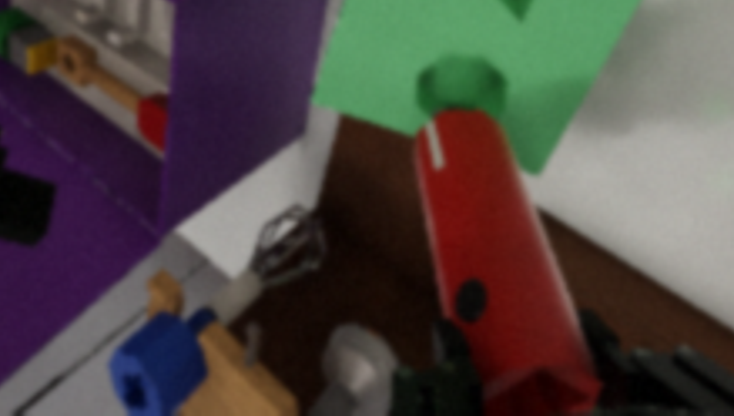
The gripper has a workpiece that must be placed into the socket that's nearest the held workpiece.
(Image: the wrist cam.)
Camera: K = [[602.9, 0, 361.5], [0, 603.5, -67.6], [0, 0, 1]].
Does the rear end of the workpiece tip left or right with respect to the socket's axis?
right
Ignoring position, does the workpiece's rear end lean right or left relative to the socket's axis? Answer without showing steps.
right
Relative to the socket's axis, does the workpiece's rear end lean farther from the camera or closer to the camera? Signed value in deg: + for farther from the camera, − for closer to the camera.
5
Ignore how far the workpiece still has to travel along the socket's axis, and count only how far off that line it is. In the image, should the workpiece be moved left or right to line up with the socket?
Right
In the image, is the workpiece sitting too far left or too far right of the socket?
Left
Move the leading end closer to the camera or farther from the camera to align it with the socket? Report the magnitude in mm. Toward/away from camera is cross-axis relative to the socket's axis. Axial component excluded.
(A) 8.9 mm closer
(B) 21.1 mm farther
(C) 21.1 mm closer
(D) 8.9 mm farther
A
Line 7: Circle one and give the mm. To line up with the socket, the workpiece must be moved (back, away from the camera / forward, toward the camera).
Forward, toward the camera, 8.9 mm
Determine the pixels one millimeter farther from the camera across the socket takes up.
2.0
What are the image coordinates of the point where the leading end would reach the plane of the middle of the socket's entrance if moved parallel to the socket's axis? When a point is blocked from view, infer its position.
(450, 110)
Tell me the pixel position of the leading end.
(450, 115)
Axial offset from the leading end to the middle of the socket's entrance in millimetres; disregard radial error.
2.6 mm
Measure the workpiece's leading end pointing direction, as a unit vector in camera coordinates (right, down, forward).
[-0.07, -0.44, 0.89]
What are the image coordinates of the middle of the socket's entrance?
(461, 92)
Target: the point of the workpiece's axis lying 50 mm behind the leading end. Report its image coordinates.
(481, 222)
